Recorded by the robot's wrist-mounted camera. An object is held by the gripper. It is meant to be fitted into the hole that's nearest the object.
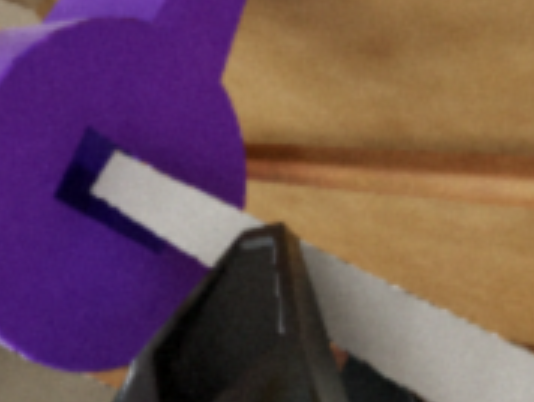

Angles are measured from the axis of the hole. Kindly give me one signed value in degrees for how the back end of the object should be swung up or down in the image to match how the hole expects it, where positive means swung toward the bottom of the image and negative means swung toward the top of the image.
-11°

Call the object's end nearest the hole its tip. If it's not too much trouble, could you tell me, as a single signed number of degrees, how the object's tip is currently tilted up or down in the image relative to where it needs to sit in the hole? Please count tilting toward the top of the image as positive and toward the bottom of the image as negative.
+11°

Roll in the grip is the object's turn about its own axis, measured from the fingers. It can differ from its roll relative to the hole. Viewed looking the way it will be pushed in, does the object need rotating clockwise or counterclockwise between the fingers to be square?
clockwise

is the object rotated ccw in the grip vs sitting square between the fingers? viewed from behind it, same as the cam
yes

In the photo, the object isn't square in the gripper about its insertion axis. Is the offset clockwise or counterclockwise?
Counterclockwise

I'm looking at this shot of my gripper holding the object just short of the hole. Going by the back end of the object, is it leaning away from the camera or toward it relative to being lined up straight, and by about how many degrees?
Toward the camera, 6°

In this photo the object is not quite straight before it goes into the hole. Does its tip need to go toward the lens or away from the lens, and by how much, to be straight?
Toward the lens, 6°
